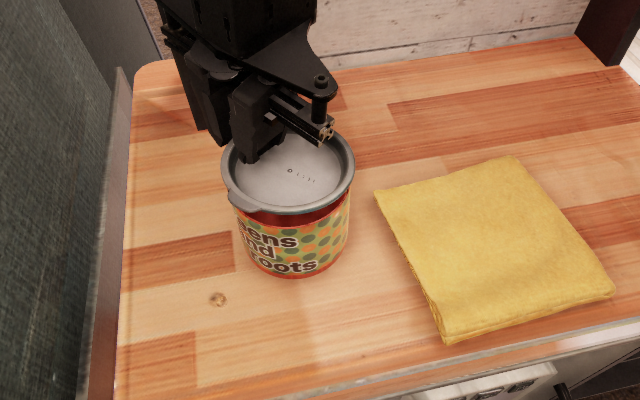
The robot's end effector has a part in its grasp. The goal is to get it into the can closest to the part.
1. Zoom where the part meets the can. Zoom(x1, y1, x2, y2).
zoom(210, 70, 430, 290)
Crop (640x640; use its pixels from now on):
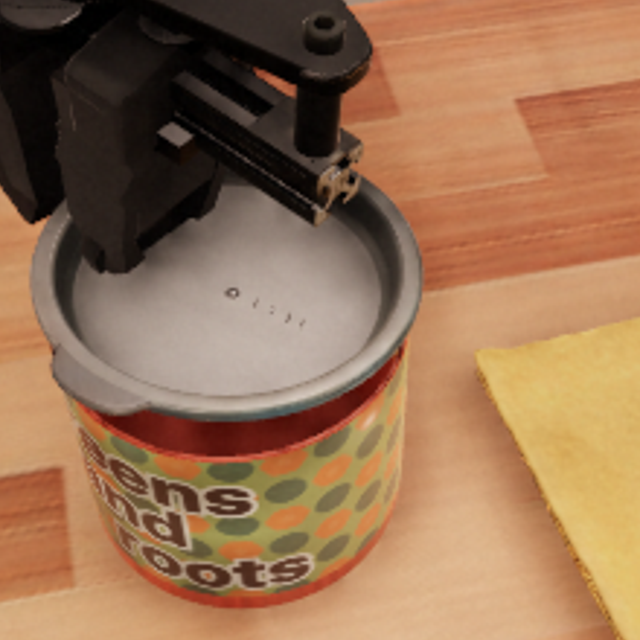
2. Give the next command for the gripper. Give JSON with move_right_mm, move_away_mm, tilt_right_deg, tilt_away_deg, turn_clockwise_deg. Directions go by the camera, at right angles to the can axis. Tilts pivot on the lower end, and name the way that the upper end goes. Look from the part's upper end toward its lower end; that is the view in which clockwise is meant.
{"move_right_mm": -0.2, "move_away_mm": -0.1, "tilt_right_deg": -3, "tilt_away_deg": -3, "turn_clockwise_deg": 0}
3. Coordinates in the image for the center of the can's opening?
(230,310)
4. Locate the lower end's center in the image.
(229,289)
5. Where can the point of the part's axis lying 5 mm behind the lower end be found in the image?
(228,269)
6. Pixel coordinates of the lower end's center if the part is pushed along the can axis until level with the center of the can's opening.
(231,310)
